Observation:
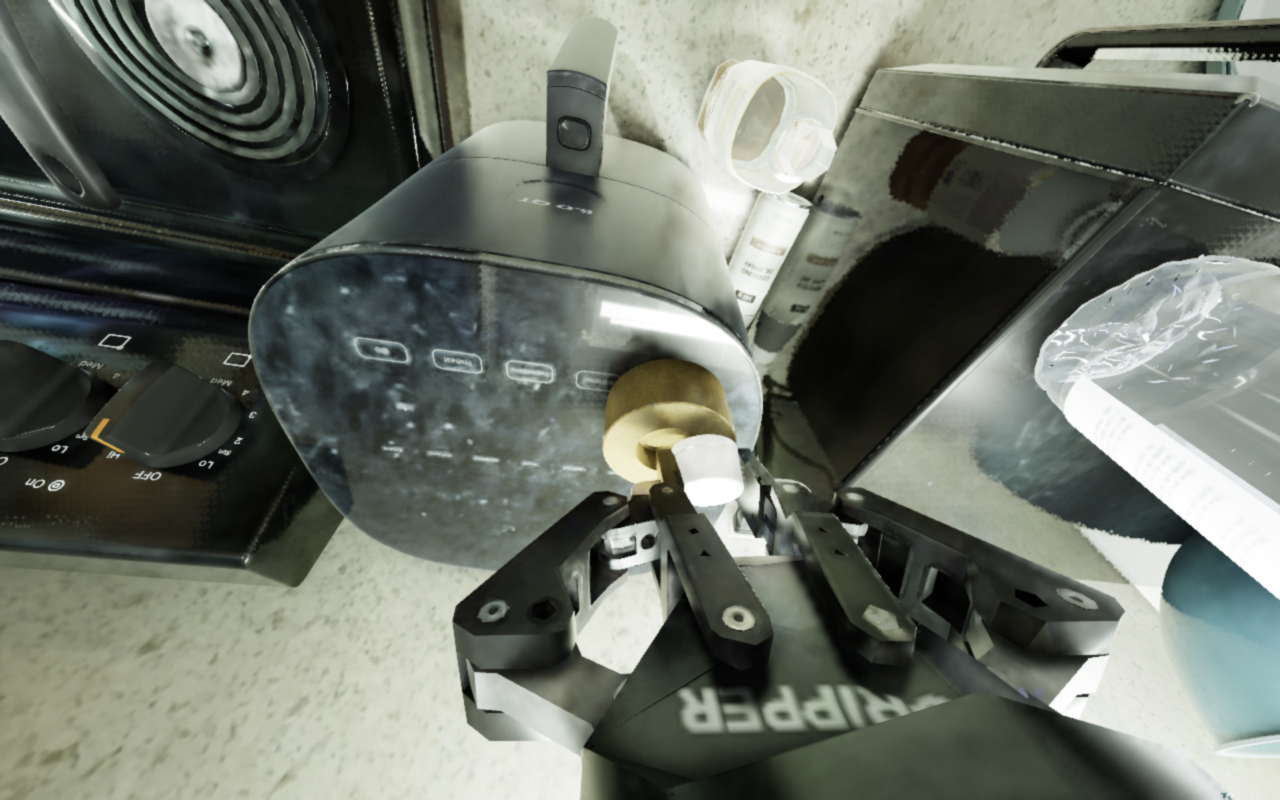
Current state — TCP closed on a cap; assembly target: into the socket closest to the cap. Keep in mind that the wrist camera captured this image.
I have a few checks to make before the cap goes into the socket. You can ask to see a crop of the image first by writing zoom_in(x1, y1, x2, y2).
zoom_in(610, 320, 810, 520)
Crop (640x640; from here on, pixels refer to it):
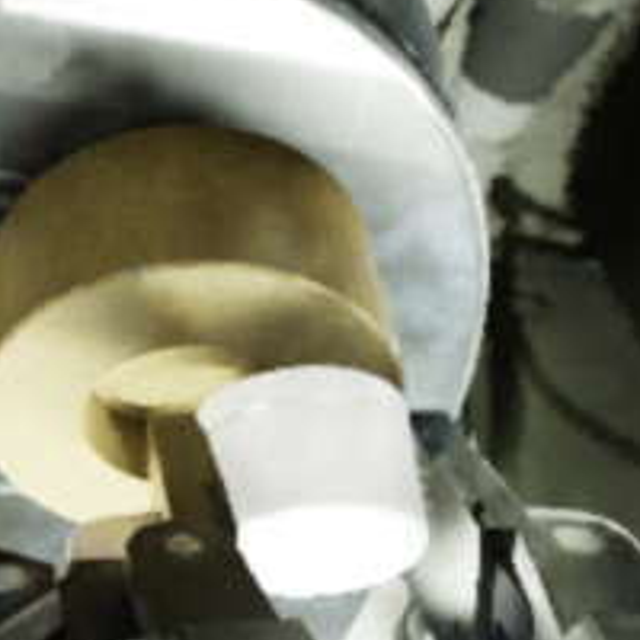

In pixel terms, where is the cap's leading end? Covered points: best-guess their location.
(298, 421)

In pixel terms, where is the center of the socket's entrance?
(190, 420)

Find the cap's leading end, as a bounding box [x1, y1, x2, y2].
[192, 365, 405, 469]

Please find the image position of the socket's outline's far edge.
(200, 484)

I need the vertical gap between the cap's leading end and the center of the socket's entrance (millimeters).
4

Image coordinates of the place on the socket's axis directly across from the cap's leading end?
(191, 444)

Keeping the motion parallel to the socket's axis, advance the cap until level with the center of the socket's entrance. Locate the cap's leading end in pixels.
(294, 397)

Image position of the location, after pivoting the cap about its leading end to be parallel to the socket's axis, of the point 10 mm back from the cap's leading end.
(308, 480)

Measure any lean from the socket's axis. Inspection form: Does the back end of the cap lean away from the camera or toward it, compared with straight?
The back end leans 10° away from the camera.

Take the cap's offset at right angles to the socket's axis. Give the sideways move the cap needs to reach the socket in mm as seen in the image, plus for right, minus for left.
-15 mm

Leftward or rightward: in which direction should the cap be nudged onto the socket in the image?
Leftward

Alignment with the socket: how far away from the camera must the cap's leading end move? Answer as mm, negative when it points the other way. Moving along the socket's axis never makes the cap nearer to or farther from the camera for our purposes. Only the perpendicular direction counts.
+3

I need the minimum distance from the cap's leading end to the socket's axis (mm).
15
